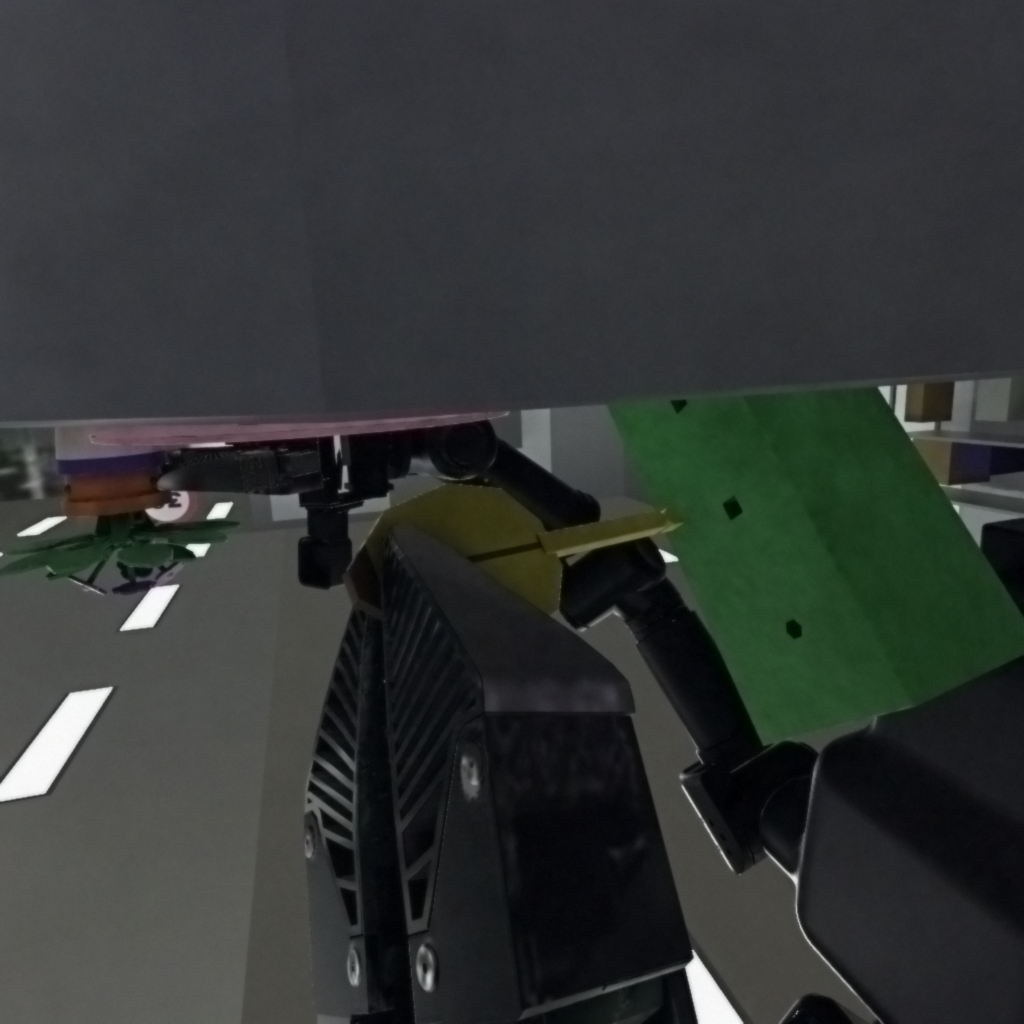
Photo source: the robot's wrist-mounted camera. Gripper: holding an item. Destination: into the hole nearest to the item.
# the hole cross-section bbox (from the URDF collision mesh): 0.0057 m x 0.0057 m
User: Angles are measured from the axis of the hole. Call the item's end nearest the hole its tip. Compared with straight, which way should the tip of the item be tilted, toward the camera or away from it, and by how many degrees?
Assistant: Toward the camera, 13°

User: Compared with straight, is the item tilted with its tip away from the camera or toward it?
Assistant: It's tilted with its tip away from the camera.
